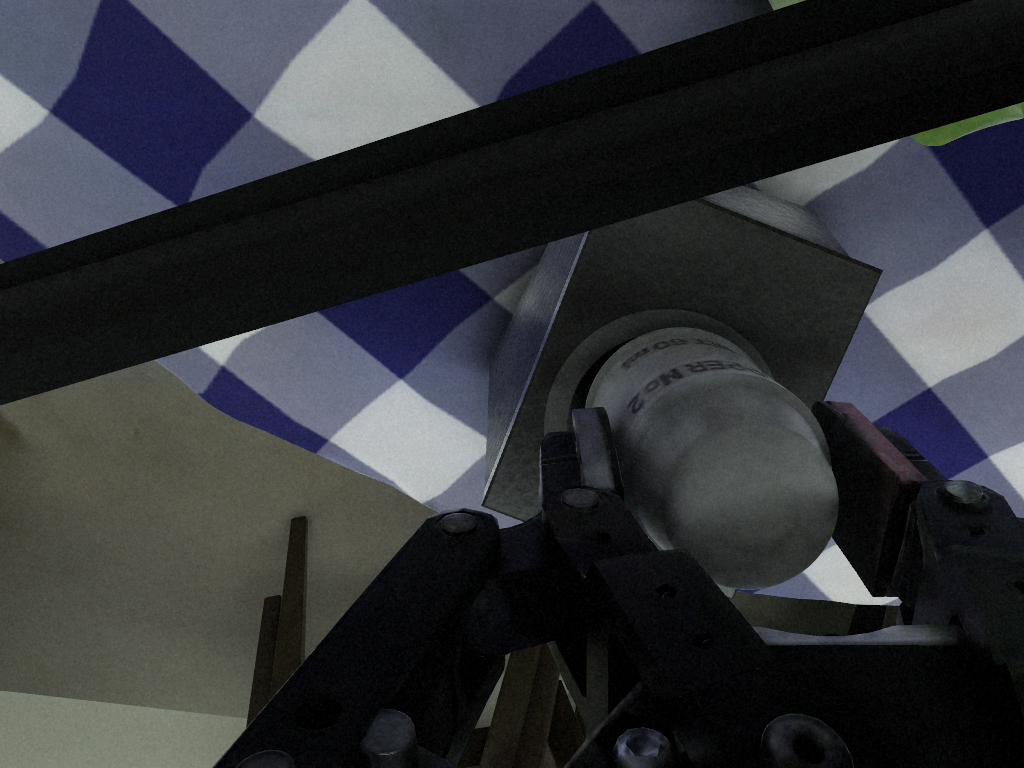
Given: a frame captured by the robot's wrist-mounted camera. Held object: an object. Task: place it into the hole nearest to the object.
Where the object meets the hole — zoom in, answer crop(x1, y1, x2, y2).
crop(420, 160, 840, 580)
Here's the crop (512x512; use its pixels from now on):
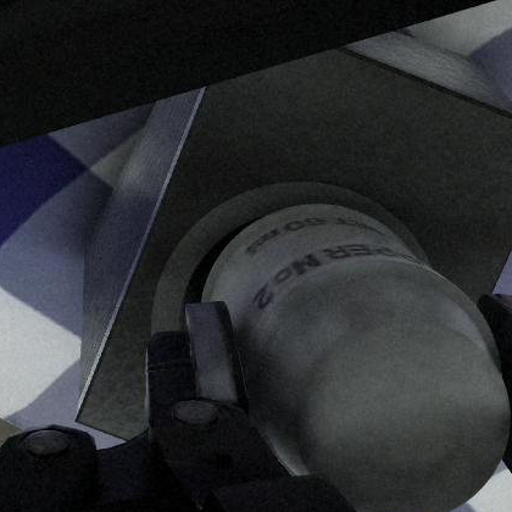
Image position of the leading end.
(313, 316)
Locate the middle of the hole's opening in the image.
(296, 326)
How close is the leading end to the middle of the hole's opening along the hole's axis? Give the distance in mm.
1.2 mm
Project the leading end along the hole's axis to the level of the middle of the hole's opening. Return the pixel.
(312, 315)
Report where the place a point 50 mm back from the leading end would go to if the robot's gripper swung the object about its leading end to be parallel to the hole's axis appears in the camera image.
(370, 384)
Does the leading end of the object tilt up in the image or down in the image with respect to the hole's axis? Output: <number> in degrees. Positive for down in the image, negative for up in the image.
0
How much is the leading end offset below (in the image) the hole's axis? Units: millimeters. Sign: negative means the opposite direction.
-2.3
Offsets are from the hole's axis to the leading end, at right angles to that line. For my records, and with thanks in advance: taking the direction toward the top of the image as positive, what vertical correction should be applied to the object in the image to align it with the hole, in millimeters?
-2.3 mm
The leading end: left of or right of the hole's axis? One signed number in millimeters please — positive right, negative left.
3.2
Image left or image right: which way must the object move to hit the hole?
Image left
